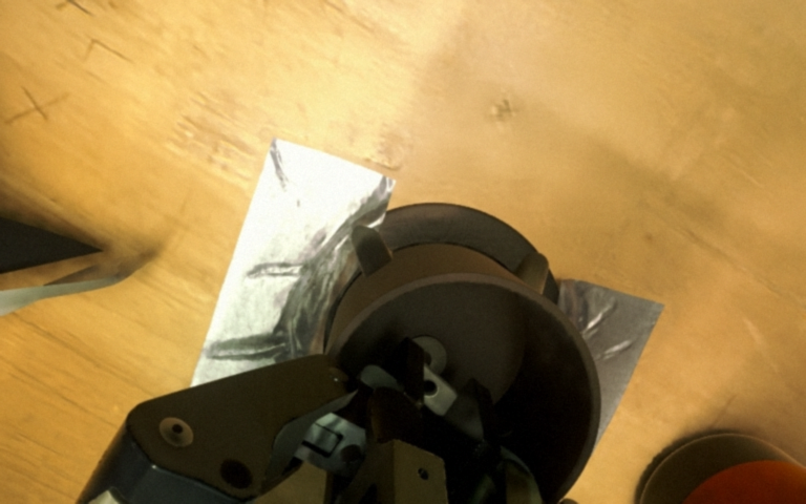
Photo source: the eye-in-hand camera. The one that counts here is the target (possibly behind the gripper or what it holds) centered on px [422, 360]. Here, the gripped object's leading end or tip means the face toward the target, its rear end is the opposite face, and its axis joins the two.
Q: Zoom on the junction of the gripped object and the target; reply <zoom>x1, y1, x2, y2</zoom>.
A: <zoom>350, 300, 490, 440</zoom>
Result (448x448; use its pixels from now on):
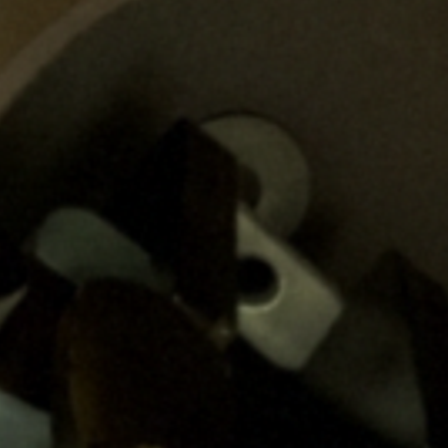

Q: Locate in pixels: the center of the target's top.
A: [232, 192]

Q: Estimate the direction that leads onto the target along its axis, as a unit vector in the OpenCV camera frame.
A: [-0.05, -0.18, 0.98]

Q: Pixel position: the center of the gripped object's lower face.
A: [249, 270]

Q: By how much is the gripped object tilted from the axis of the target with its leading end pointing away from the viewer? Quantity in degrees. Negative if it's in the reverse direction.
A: 0

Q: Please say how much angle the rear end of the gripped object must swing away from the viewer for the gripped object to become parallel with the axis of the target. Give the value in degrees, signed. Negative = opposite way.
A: 0

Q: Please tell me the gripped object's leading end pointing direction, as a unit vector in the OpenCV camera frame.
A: [-0.05, -0.18, 0.98]

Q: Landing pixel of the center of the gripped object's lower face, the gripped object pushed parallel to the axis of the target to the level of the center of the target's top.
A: [226, 169]

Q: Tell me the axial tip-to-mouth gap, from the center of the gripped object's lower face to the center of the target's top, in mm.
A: 28.8 mm

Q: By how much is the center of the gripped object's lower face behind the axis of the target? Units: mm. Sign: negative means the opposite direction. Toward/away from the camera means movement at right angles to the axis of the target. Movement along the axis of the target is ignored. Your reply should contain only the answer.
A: -3.0

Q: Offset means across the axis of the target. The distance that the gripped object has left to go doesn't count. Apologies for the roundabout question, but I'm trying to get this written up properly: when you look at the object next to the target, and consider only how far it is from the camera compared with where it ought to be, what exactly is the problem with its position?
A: It's too close to the camera

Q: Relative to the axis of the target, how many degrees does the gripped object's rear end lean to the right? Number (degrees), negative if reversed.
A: 0
